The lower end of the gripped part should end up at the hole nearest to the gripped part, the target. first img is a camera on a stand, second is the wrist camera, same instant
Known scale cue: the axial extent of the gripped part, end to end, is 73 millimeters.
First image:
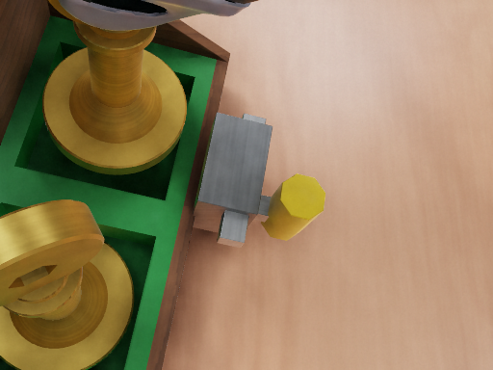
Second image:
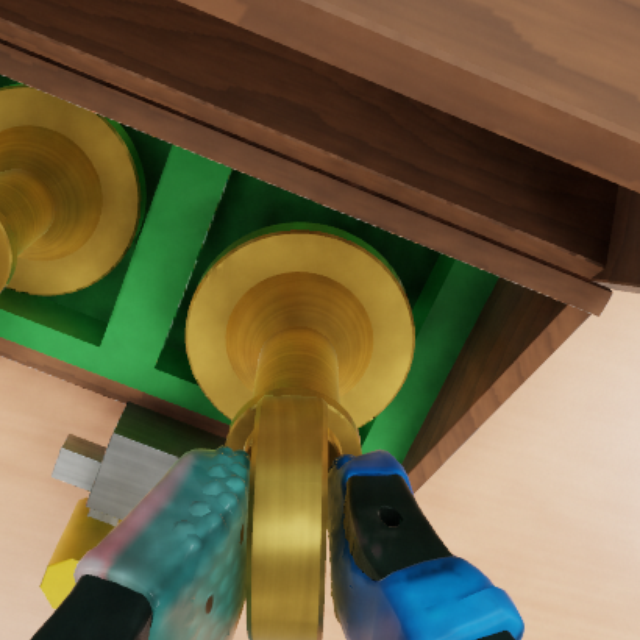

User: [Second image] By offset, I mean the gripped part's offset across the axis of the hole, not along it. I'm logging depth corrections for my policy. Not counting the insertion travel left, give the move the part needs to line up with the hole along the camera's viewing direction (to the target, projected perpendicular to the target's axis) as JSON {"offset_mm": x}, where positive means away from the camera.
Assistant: {"offset_mm": -1.8}
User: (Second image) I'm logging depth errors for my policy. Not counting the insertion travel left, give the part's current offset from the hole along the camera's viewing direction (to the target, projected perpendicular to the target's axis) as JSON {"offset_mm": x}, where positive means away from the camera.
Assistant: {"offset_mm": 1.8}
